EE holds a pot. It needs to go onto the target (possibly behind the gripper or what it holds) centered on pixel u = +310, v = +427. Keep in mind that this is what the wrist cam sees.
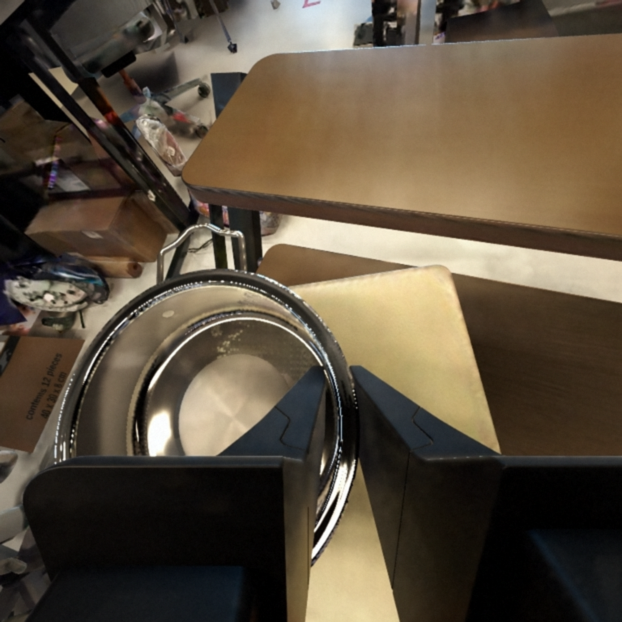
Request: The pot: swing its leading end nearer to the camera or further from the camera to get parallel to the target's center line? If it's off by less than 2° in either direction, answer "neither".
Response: nearer
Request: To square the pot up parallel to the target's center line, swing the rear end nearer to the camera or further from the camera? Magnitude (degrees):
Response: 3.6° further
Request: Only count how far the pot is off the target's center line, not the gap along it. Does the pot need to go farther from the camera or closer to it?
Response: Closer to the camera, by 24 mm.
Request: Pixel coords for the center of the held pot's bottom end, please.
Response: [235, 416]
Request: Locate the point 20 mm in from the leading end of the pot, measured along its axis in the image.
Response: [209, 419]
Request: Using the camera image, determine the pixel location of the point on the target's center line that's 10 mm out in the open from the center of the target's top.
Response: [304, 425]
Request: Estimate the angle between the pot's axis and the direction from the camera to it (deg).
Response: 25.1
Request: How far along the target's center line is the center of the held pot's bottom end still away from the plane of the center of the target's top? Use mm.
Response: Hard to tell when looking along the axis: about 14 to 30 mm. A look from the side would help.
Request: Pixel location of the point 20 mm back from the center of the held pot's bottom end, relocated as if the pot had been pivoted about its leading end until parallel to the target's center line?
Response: [210, 408]
